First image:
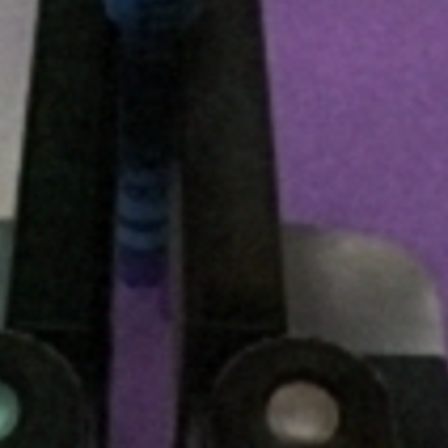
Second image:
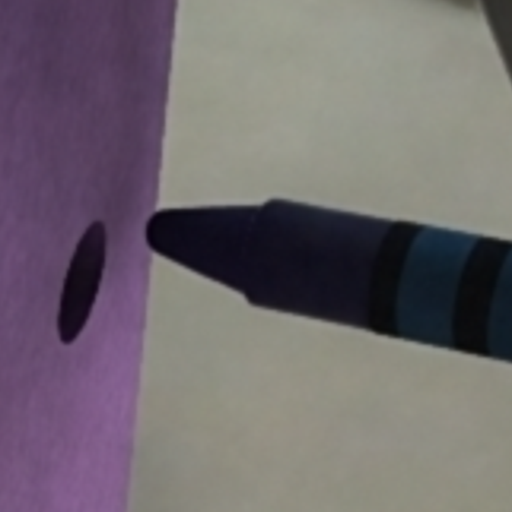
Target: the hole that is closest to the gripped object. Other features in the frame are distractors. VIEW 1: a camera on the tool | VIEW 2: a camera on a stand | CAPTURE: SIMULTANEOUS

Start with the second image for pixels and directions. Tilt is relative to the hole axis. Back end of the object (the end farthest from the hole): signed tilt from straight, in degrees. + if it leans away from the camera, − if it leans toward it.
-10°
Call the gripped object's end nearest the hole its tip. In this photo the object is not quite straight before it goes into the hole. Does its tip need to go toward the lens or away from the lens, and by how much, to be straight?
Toward the lens, 10°
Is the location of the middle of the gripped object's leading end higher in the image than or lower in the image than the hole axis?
higher
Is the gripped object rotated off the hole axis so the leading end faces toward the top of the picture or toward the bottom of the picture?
down
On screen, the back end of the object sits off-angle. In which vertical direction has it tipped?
Up
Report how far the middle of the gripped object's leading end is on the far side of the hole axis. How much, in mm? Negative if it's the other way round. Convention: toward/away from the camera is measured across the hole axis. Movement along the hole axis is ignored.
4
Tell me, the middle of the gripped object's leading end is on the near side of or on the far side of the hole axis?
far side
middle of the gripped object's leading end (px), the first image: [139, 292]
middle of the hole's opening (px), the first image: [188, 298]
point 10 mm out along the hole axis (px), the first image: [186, 253]
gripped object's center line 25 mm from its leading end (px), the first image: [143, 197]
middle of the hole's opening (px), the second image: [82, 282]
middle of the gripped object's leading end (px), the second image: [148, 228]
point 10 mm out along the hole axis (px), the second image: [216, 319]
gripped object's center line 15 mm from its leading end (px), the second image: [342, 267]
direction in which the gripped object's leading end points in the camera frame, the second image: [-0.88, -0.24, 0.41]
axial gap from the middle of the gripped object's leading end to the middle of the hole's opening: 3 mm
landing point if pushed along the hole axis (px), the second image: [114, 219]
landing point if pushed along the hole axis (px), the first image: [140, 303]
